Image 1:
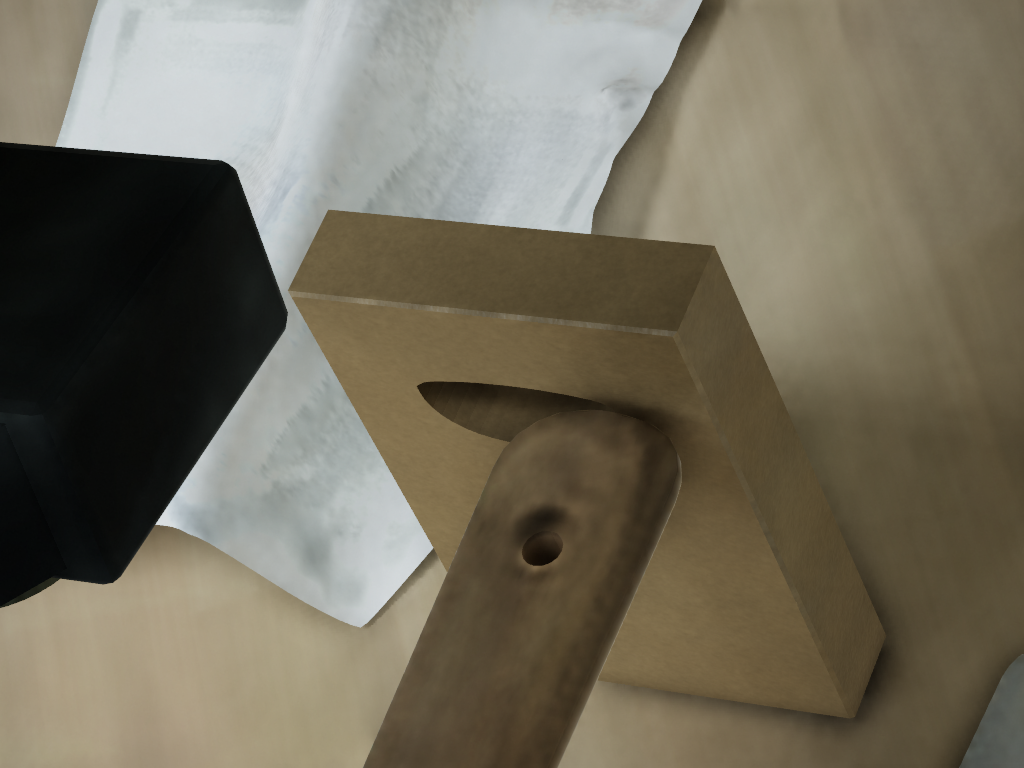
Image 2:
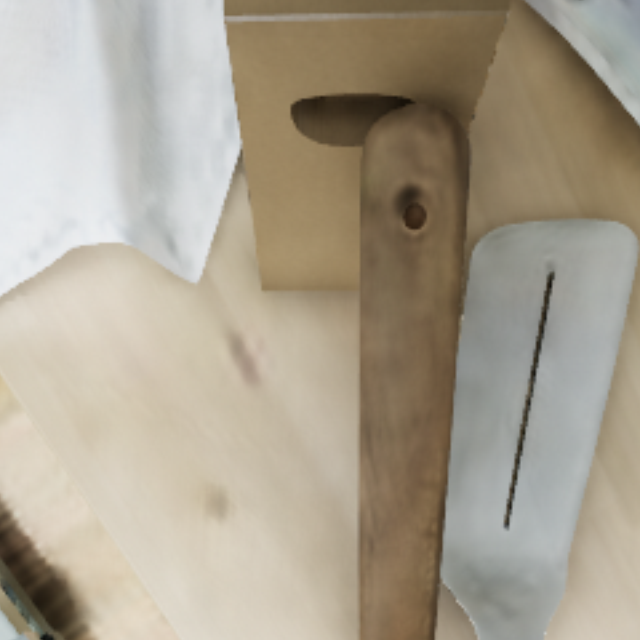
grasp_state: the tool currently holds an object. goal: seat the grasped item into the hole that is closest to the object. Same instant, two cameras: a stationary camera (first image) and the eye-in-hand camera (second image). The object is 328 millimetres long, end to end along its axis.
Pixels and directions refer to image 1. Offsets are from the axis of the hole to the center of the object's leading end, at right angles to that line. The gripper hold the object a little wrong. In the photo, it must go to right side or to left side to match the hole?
Left side

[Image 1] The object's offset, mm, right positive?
13 mm

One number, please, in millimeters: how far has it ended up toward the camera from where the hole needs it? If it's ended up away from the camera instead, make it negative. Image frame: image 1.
+10 mm

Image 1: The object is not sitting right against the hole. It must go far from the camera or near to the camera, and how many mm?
Far from the camera, by 10 mm.

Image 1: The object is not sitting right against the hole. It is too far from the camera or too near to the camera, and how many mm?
Too near to the camera, by 10 mm.
